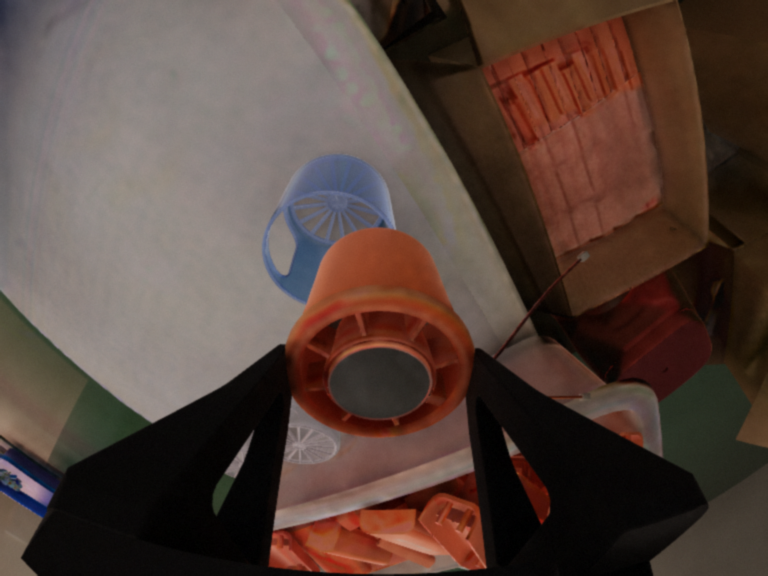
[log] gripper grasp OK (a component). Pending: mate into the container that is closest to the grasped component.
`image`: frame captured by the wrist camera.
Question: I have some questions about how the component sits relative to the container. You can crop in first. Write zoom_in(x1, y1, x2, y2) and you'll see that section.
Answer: zoom_in(210, 120, 550, 460)
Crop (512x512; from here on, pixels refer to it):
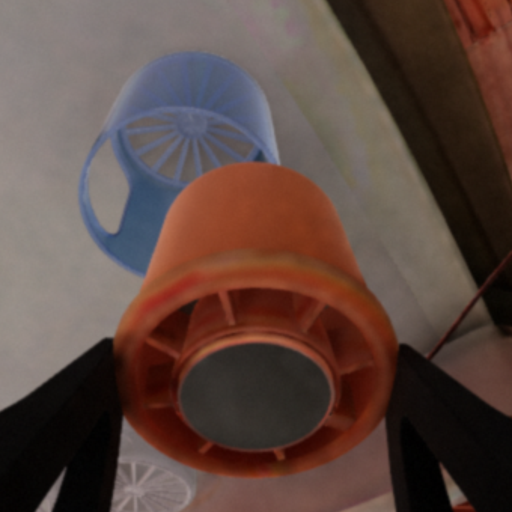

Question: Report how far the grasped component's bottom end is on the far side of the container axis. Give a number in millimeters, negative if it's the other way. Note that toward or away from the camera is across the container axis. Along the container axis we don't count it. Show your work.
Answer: Leading end at (252, 245), container at (180, 204)
Gap along the axis ≈ 4.4 mm
Pushed straight in, it lands at (251, 236)
Its miss has a component of 30.2 px away from the camera
Scale that way ≈ 3.09 px/mm
Offset = 30.2 / 3.09 = 9.8 mm
=> 9.8

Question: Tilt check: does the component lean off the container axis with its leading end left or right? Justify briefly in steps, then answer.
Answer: Leading end at (252, 245)
50 mm back along its center line: (255, 369)
If it were straight, that would be at (260, 386)
The difference has a component of 6.6 px left
At about 4.9 px/mm, that's 6.6 / 4.9 = 1.3 mm
Its back end leans asin(1.3 / 50) = 1° that way, so its leading end points right
=> right

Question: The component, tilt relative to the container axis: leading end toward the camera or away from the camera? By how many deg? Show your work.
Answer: Leading end at (252, 245)
50 mm back along its center line: (255, 369)
If it were straight, that would be at (260, 386)
The difference has a component of 15.8 px toward the camera
At about 3.26 px/mm, that's 15.8 / 3.26 = 4.8 mm
Its back end leans asin(4.8 / 50) = 6° that way, so its leading end points away from the camera
=> 6° away
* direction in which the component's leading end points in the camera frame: [-0.02, -0.51, 0.86]
